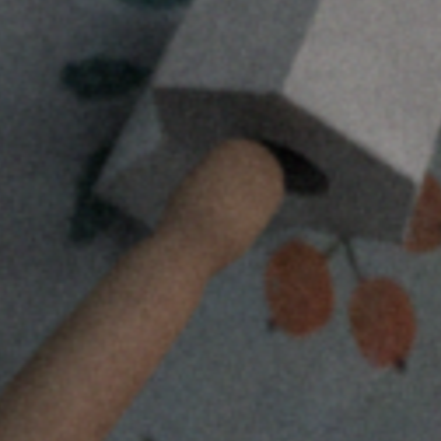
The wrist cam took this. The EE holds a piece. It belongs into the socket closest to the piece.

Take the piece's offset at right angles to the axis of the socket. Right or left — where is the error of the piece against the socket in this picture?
Left
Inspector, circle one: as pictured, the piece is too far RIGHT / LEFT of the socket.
Left
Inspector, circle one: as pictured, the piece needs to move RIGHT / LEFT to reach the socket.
Right
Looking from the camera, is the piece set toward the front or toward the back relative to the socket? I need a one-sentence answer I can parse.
It is set toward the front.
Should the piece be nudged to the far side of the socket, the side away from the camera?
Yes
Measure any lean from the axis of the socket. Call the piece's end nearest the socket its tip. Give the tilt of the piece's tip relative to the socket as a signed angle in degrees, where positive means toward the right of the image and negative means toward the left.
+14°
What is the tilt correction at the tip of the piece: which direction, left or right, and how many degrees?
Left, 14°
